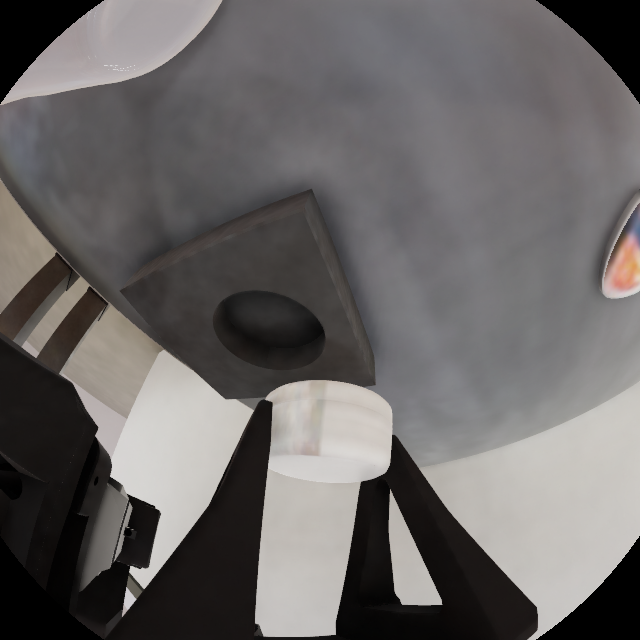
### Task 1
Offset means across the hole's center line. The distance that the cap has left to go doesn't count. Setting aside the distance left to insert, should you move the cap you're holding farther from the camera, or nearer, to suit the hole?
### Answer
Nearer

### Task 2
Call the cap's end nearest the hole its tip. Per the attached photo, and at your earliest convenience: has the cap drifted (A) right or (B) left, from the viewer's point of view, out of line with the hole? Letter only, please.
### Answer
A

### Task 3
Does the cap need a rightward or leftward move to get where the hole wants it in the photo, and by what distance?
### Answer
Leftward, 25.2 mm
